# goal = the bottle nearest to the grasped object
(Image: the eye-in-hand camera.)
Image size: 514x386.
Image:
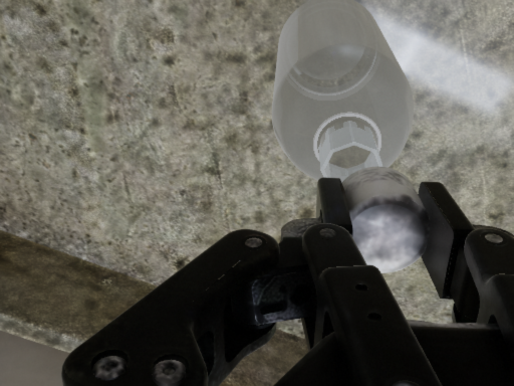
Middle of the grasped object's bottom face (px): (374, 204)
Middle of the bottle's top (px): (352, 170)
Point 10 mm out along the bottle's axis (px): (354, 183)
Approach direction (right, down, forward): [0.07, -0.52, 0.85]
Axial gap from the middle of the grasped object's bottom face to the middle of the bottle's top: 17.9 mm
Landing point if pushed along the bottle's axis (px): (368, 178)
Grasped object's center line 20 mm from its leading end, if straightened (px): (382, 239)
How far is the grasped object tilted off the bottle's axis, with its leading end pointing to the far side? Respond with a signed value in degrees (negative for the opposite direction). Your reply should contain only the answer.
5
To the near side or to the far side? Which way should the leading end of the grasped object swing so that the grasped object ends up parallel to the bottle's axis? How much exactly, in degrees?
Near side, 5°
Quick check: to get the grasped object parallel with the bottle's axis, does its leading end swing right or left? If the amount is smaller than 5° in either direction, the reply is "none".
none
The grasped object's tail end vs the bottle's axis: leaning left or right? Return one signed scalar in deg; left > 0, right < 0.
-2
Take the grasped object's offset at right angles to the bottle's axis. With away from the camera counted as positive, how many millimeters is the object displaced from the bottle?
5.1 mm
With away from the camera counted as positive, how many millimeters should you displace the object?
-5.1 mm
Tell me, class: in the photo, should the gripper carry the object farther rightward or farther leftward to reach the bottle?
It should carry it farther leftward.
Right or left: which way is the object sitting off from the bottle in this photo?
right
